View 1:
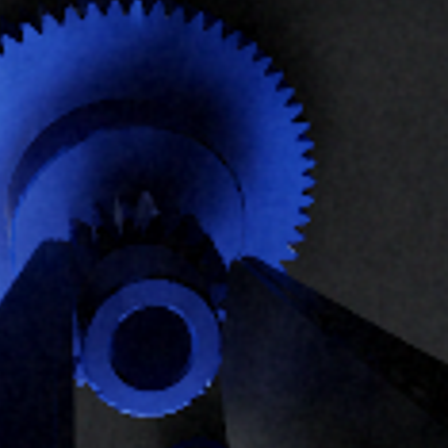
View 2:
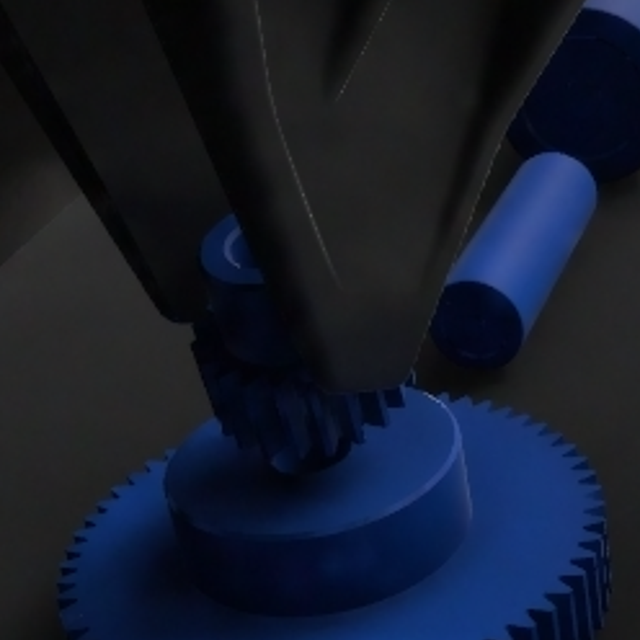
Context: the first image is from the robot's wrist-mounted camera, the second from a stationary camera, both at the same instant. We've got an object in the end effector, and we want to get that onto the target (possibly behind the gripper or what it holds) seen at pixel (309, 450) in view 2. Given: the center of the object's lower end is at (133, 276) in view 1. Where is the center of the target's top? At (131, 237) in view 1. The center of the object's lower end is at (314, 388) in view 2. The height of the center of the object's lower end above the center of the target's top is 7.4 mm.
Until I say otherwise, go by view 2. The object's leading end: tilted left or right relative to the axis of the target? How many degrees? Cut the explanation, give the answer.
4° right
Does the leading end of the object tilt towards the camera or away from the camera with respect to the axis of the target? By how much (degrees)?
12° away
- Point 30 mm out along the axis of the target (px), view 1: (188, 382)
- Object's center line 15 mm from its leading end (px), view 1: (147, 326)
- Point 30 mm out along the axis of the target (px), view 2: (257, 200)
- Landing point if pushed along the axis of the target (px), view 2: (326, 446)
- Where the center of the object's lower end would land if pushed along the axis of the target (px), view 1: (122, 247)
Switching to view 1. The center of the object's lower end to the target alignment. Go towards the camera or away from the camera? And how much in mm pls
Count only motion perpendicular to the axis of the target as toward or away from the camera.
0.9 mm towards
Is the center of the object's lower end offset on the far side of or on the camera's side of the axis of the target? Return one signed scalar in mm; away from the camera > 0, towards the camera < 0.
+0.9
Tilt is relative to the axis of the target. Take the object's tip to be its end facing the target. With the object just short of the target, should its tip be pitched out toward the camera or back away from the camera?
Out toward the camera
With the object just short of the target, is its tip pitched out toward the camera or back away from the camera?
Back away from the camera
